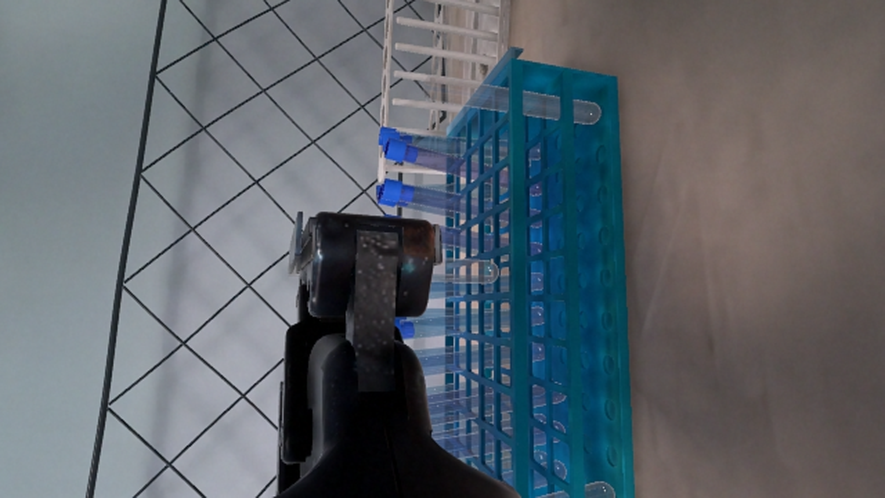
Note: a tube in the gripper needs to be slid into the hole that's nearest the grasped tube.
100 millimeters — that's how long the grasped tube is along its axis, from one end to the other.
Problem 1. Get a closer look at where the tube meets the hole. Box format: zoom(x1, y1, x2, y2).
zoom(410, 220, 550, 360)
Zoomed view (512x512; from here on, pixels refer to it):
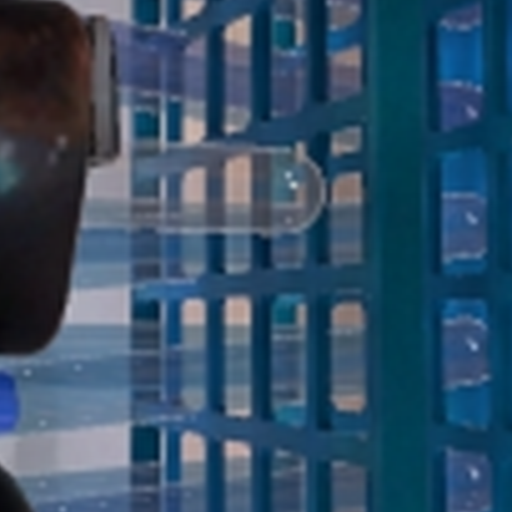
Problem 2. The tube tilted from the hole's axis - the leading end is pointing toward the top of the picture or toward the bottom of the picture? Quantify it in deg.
Down, 1°
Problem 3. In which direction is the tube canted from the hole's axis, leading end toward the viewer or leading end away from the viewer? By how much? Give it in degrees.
Away, 3°
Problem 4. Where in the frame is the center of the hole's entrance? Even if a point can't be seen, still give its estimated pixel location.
[339, 194]
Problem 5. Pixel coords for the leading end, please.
[320, 192]
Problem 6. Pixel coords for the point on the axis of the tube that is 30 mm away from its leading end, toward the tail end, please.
[116, 183]
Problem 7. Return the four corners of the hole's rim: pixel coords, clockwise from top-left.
[312, 132], [367, 118], [368, 262], [313, 266]
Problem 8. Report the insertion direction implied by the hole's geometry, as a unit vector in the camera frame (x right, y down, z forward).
[0.96, 0.04, 0.28]
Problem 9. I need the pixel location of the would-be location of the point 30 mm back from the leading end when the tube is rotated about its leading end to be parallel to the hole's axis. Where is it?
[112, 186]
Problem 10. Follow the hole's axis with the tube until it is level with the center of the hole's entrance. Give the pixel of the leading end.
[331, 193]
